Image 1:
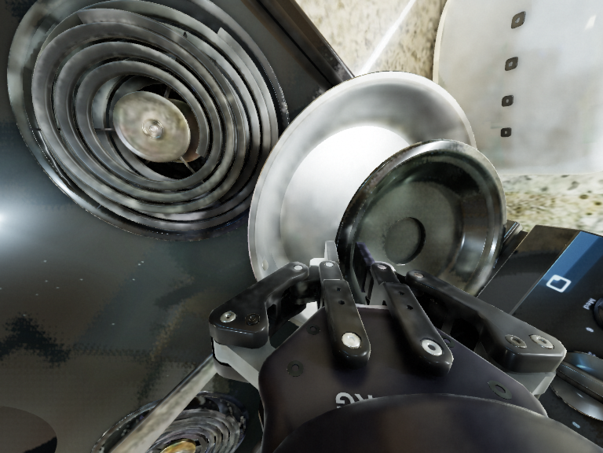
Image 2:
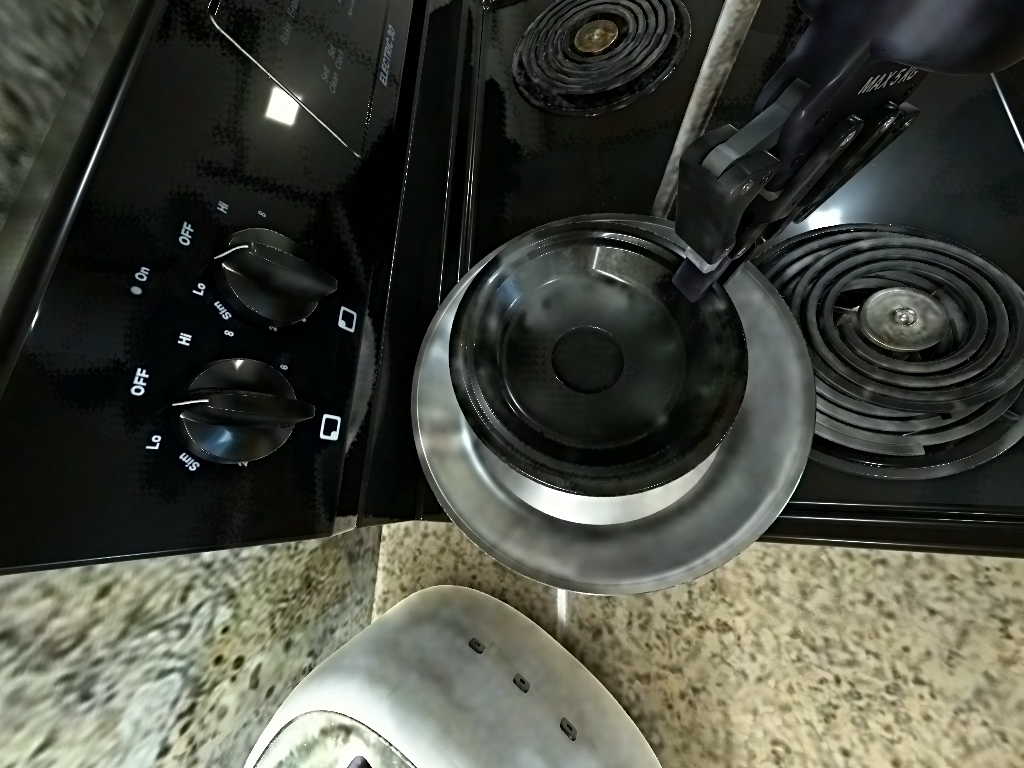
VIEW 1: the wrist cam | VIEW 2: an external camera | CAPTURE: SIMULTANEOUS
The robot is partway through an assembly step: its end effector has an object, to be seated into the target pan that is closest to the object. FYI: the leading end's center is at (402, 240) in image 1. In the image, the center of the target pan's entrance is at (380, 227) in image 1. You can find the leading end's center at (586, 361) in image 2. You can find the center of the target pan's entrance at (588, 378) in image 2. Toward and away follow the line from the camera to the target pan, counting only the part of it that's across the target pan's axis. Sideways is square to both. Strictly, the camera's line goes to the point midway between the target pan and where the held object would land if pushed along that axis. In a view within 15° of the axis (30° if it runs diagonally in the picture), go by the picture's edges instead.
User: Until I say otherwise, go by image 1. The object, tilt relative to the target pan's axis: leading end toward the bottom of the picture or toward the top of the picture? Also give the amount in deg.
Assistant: 2° down
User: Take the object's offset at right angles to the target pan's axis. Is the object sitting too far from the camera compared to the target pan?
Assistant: No
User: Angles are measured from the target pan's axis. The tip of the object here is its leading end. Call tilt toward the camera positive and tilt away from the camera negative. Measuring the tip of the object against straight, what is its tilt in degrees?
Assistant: -7°
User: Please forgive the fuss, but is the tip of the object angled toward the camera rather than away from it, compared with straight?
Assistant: No
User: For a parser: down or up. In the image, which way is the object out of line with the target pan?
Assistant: down
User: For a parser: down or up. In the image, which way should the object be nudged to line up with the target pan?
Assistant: up
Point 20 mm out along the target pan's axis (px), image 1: (392, 233)
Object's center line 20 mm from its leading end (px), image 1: (416, 246)
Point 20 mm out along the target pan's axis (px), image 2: (586, 371)
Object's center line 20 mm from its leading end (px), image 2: (588, 352)
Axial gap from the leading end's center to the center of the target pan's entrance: 36.8 mm
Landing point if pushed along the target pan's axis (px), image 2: (590, 375)
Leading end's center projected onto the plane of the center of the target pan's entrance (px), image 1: (378, 228)
